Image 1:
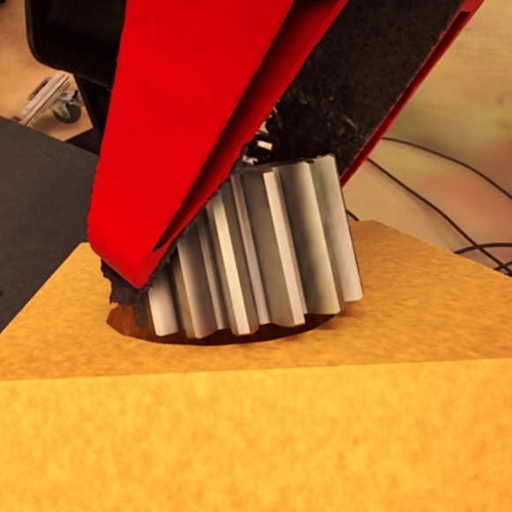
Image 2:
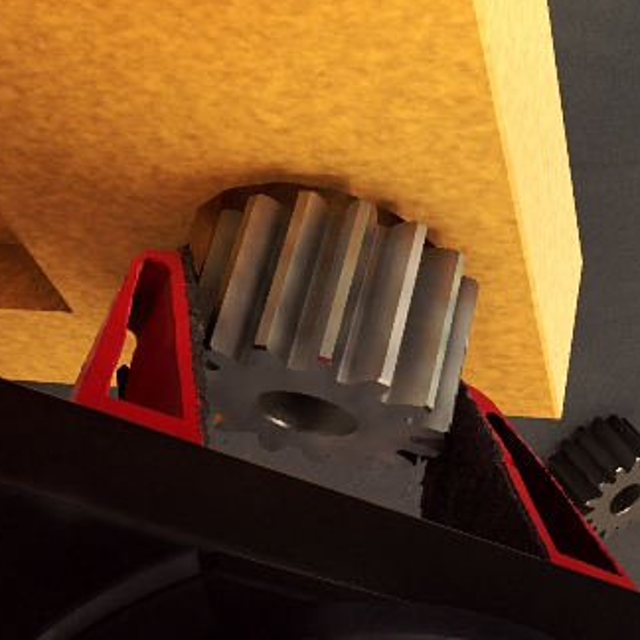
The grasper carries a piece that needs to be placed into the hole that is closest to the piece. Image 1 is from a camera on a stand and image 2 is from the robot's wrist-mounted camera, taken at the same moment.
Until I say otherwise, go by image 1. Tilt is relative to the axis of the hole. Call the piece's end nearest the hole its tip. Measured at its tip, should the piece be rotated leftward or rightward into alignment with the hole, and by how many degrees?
Leftward, 5.8°
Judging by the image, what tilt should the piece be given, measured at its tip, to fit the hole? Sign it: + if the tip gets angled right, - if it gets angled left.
-5.8°
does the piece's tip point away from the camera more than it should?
no
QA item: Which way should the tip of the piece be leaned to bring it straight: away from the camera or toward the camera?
The tip should be leaned 1.8° away from the camera.
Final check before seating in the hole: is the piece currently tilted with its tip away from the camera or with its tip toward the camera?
It is tilted with its tip 1.8° toward the camera.
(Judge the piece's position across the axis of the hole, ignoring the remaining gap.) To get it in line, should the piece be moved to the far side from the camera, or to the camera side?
To the far side from the camera, 6 mm.
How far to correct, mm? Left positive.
6 mm
